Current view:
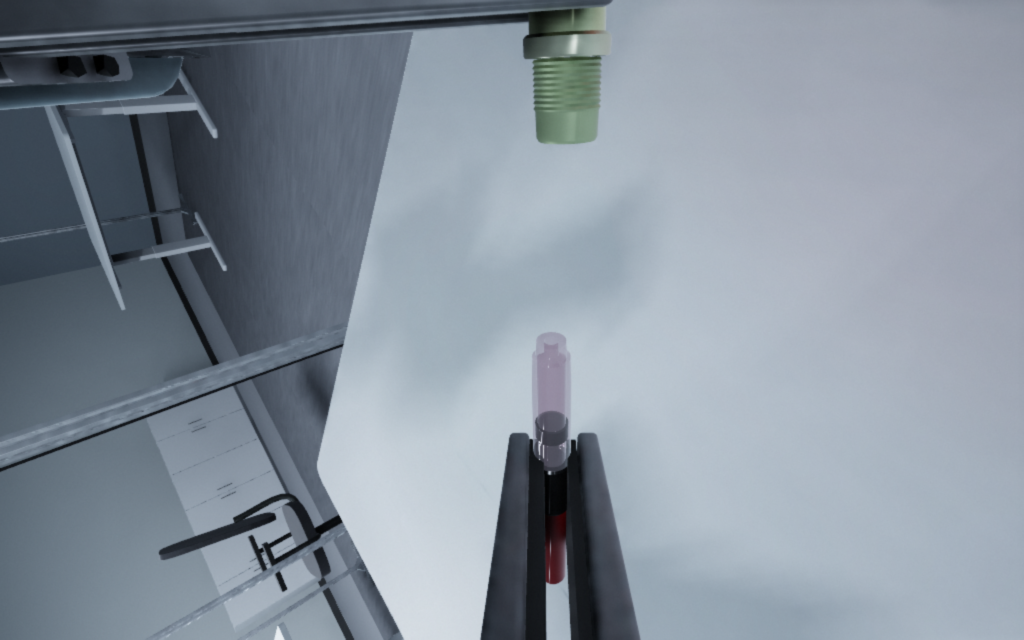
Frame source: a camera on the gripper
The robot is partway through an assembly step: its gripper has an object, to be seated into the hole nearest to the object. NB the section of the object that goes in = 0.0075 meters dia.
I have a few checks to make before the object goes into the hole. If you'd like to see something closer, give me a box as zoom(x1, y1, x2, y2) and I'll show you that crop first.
zoom(330, 100, 770, 540)
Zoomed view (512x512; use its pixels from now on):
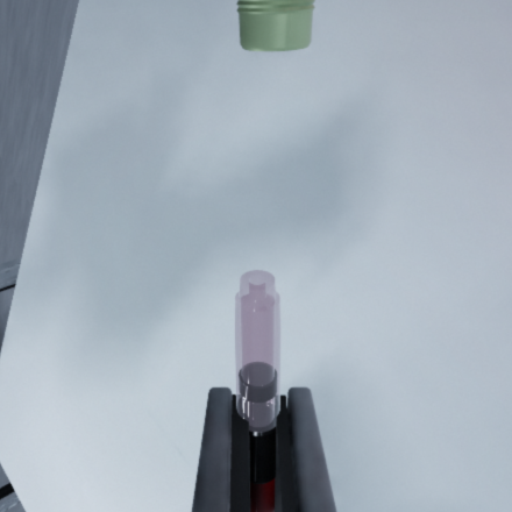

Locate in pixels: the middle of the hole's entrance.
[275, 47]

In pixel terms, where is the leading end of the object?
[257, 279]

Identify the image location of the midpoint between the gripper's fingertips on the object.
[260, 445]

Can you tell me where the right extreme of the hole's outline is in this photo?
[306, 45]

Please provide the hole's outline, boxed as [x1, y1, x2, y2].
[245, 43, 306, 51]

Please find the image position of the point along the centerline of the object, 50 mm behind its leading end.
[258, 488]

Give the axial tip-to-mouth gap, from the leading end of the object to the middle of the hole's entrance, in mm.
35 mm

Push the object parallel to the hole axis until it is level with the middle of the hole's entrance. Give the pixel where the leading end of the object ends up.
[254, 40]

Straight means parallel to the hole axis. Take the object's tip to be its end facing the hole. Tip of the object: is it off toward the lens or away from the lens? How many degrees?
Toward the lens, 6°

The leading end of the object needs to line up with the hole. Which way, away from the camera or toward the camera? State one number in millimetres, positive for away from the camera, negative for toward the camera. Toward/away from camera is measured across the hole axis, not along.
-7
